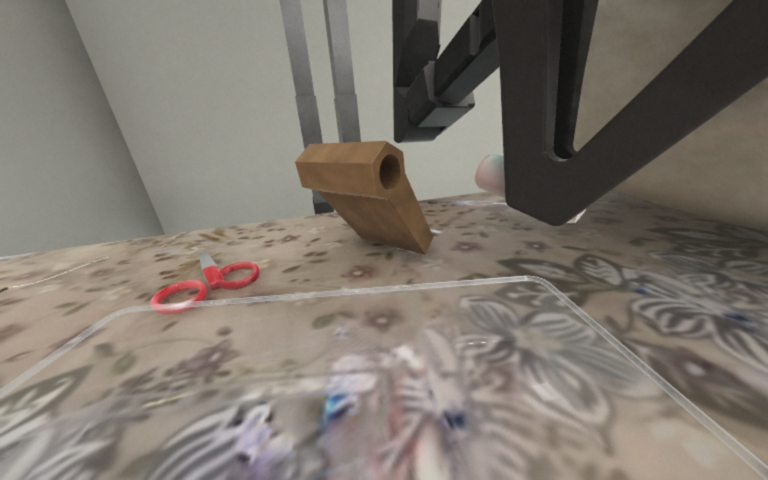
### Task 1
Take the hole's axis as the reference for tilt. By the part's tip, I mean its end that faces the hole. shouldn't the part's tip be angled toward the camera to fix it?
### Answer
yes
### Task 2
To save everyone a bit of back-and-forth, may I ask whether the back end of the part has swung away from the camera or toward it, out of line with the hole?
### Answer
Toward
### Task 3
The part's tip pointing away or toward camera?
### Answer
away
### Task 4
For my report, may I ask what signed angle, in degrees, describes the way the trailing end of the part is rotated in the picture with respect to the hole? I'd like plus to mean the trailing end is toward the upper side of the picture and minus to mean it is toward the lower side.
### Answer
-15.9°
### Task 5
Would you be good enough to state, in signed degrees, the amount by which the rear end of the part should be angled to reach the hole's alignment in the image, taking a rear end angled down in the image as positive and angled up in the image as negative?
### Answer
-15.9°
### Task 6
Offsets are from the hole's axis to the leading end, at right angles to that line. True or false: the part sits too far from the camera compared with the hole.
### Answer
True
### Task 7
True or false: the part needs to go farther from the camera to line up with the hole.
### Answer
False
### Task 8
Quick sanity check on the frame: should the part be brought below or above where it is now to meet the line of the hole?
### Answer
Below
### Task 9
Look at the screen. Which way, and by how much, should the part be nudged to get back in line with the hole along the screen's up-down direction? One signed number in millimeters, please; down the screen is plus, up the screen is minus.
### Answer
+1.9 mm
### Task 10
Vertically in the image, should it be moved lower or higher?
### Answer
Lower
